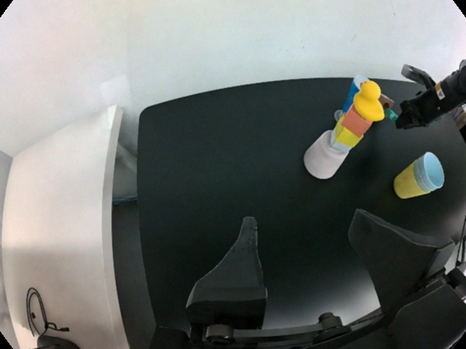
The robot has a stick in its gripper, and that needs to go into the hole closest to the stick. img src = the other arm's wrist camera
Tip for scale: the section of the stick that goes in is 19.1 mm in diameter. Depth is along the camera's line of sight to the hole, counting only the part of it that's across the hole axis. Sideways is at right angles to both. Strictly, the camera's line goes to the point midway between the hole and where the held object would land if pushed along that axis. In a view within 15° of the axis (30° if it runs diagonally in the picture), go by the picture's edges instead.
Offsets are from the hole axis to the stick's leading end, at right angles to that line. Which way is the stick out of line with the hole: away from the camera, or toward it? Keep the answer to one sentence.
It is out of line away from the camera.
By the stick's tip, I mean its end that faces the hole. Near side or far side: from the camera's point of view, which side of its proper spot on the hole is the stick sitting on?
Far side
